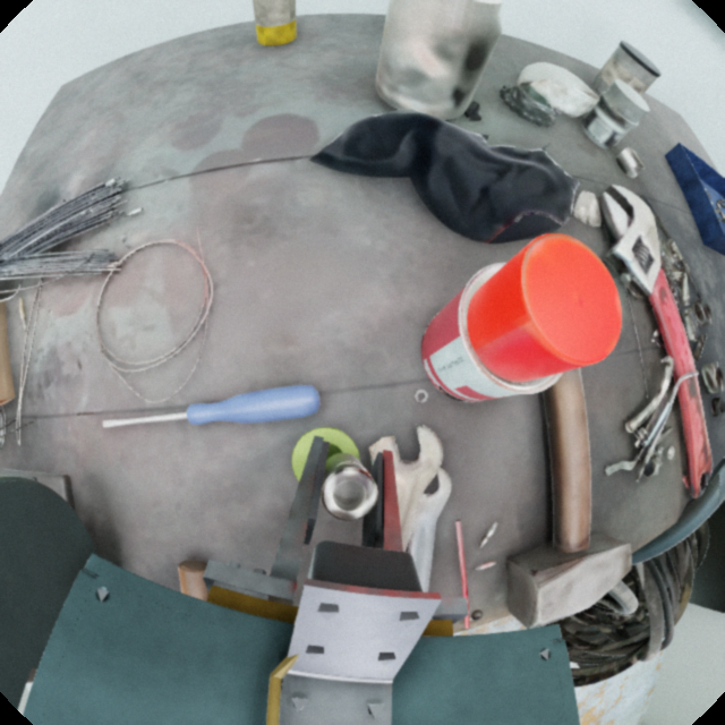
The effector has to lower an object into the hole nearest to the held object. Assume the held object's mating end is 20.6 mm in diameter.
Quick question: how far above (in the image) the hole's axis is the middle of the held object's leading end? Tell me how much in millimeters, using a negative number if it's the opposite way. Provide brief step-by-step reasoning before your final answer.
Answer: Leading end at [343, 472], hole at [325, 461]
Gap along the axis ≈ 19.9 mm
Pushed straight in, it lands at [341, 467]
Its miss has a component of 5.4 px toward the bottom of the picture
Scale that way ≈ 1.74 px/mm
Offset = 5.4 / 1.74 = 3.1 mm
Final answer: -3.1
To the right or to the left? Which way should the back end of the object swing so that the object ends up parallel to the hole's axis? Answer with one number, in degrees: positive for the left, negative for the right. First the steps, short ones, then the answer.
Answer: Leading end at [343, 472]
30 mm back along its center line: [347, 486]
If it were straight, that would be at [345, 483]
The difference has a component of 2.2 px to the right
At about 2.39 px/mm, that's 2.2 / 2.39 = 0.9 mm
Its back end leans asin(0.9 / 30) = 2° that way, so its leading end points to the left
Final answer: 2
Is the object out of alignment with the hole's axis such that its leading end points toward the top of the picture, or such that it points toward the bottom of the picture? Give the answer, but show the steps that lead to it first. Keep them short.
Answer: Leading end at [343, 472]
30 mm back along its center line: [347, 486]
If it were straight, that would be at [345, 483]
The difference has a component of 3.1 px toward the bottom of the picture
At about 2.3 px/mm, that's 3.1 / 2.3 = 1.3 mm
Its back end leans asin(1.3 / 30) = 2° that way, so its leading end points toward the top of the picture
Final answer: Up
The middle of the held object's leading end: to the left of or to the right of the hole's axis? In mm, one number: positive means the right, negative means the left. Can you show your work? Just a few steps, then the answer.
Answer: Leading end at [343, 472], hole at [325, 461]
Gap along the axis ≈ 19.9 mm
Pushed straight in, it lands at [341, 467]
Its miss has a component of 16.1 px to the right
Scale that way ≈ 1.78 px/mm
Offset = 16.1 / 1.78 = 9.0 mm
Final answer: 9.0
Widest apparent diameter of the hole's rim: 38 px
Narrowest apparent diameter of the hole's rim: 37 px
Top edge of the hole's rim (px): [325, 442]
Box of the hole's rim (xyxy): [306, 442, 344, 480]
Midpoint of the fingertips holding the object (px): [348, 462]
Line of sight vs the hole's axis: 7 deg
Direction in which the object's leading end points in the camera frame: [-0.12, 0.12, 0.98]
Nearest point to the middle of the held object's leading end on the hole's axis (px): [325, 466]
